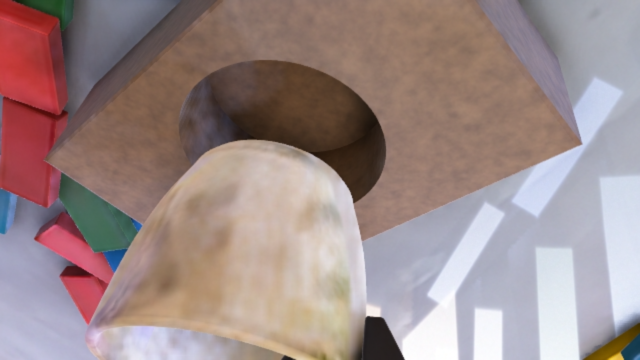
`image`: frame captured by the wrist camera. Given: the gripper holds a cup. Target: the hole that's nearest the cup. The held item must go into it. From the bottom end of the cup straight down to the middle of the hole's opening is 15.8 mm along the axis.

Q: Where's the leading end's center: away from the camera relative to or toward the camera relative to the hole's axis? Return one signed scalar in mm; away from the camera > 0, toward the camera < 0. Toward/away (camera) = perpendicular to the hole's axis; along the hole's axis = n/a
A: -3.1

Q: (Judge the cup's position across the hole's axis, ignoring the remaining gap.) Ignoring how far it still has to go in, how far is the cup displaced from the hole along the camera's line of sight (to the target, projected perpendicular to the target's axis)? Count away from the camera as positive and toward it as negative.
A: -3.1 mm

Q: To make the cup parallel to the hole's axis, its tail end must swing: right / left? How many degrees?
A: right, 1°

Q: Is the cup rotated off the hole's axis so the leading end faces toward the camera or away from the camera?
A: toward

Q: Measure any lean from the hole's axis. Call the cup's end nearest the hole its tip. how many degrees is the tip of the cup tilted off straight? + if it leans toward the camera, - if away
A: +9°
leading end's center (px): [275, 182]
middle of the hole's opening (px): [281, 148]
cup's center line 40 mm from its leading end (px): [235, 331]
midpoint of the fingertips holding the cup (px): [355, 324]
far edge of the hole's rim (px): [265, 212]
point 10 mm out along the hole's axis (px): [274, 173]
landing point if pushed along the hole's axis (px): [286, 141]
